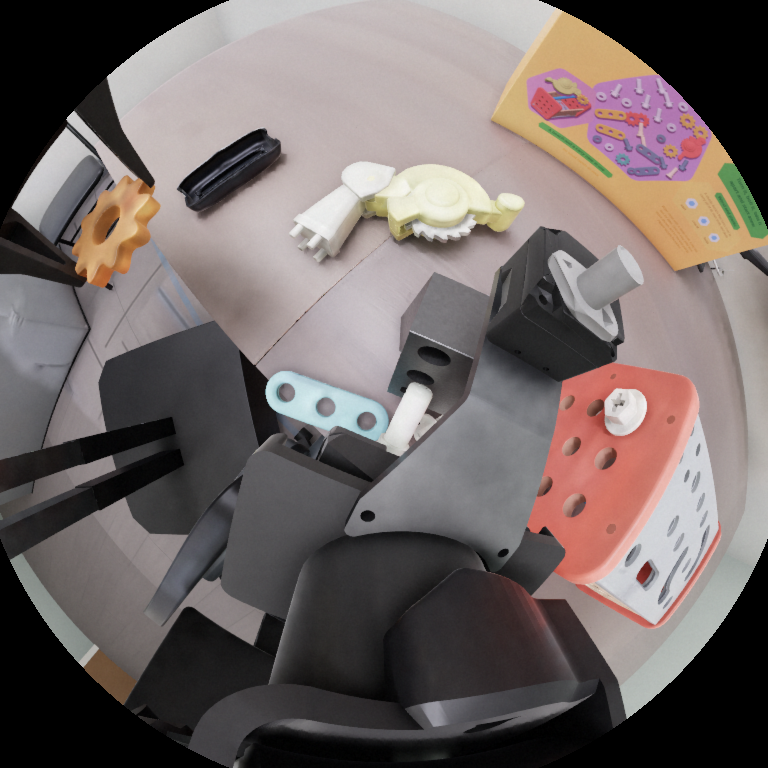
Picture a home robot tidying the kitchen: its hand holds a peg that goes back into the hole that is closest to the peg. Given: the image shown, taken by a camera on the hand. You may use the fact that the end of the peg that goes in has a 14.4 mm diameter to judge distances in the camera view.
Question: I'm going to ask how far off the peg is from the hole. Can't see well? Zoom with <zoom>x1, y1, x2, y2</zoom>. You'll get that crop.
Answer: <zoom>350, 340, 470, 460</zoom>
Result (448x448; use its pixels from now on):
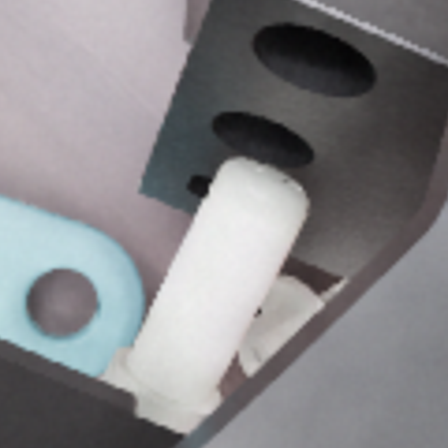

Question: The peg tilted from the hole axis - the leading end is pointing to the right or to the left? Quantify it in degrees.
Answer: 5 degrees right

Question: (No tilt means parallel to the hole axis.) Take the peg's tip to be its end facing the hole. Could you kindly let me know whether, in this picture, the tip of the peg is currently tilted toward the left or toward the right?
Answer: The tip is tilted toward the right.

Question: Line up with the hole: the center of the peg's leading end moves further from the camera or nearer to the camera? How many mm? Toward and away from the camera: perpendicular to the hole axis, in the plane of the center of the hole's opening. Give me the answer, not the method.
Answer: 3.4 mm nearer

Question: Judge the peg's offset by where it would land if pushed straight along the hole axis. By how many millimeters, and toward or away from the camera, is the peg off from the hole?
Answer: 3.4 mm away from the camera.

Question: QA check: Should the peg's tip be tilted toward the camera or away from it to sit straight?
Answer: The tip should be tilted 33° away from the camera.

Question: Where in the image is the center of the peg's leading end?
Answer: [271, 175]

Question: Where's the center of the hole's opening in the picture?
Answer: [262, 140]

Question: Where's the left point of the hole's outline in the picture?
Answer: [211, 121]

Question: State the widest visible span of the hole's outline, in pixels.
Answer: 109

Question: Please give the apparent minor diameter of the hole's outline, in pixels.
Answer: 42

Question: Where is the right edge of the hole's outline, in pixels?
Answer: [313, 160]

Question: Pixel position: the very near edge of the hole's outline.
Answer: [269, 119]

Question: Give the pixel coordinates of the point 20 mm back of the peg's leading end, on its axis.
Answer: [212, 292]

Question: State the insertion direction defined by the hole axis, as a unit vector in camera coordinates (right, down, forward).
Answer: [0.37, -0.87, 0.33]

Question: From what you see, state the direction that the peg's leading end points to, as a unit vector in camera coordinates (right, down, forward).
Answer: [0.41, -0.88, -0.24]

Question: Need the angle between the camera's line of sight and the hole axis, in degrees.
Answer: 67

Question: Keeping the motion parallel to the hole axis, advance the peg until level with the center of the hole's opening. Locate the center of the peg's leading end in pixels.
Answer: [278, 156]

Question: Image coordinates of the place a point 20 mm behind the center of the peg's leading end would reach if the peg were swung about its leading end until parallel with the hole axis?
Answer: [223, 299]
